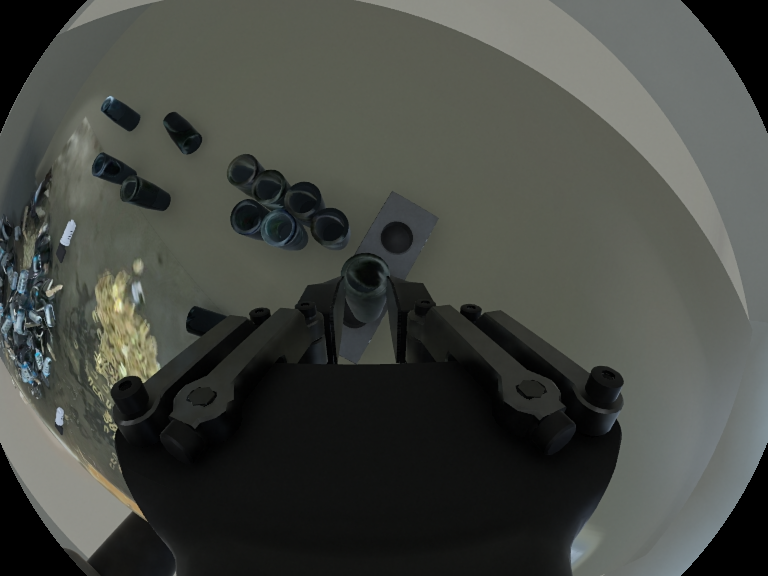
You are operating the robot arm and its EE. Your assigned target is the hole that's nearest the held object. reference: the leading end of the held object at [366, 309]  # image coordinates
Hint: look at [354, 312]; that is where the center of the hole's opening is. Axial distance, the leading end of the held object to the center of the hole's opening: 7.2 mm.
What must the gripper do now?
Tilt the held object's back end 24.4° down in the image, pivoting on its leading end. Shift the held object 8.3 mm left and 2.8 mm down in the image. Then slide it straight in.
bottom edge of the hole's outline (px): [354, 328]
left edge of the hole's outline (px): [338, 312]
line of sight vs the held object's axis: 18.5°
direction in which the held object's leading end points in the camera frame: [-0.04, 0.39, 0.92]
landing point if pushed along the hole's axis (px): [366, 307]
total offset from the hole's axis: 8.7 mm
